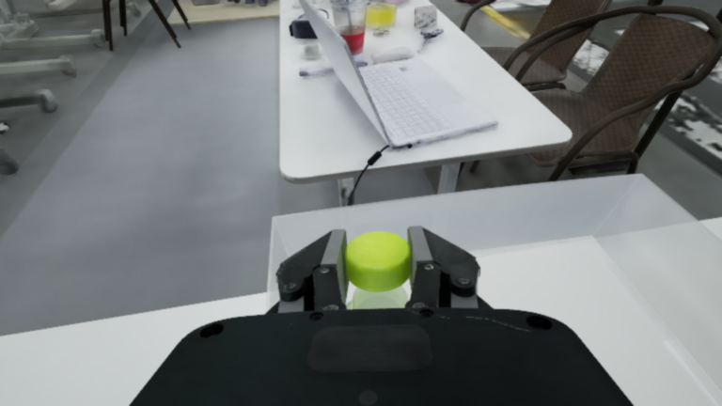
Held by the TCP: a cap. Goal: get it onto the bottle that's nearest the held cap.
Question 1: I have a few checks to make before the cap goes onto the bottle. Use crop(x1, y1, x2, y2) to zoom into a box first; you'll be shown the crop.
crop(300, 200, 440, 340)
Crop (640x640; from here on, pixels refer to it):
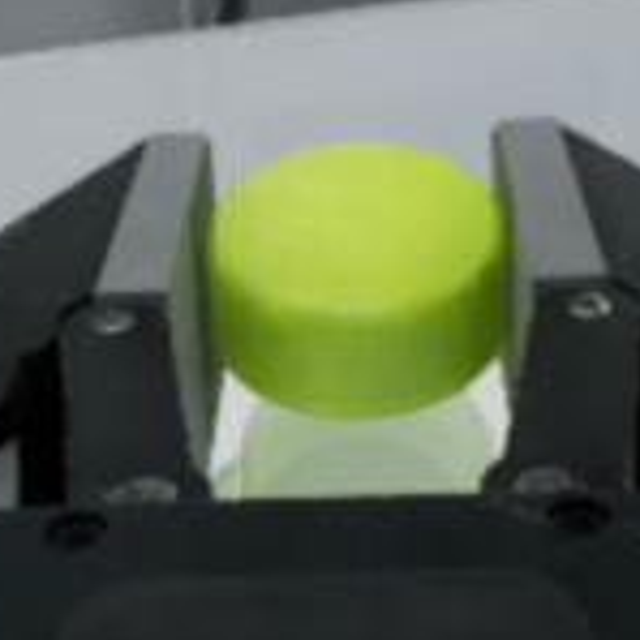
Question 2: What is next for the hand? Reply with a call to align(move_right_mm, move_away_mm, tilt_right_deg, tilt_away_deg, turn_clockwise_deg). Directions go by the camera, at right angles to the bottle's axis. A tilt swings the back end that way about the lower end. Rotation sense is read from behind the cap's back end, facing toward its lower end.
align(1.3, -11.2, 4, -15, 0)
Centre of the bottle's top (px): (368, 455)
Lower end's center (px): (359, 316)
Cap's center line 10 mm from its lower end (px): (354, 236)
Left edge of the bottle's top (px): (238, 450)
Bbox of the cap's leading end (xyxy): [211, 229, 507, 419]
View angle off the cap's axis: 51°
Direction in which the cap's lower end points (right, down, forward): [0.07, 0.88, 0.47]
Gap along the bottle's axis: 7.6 mm
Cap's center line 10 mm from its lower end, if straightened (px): (360, 255)
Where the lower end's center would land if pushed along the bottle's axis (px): (358, 360)
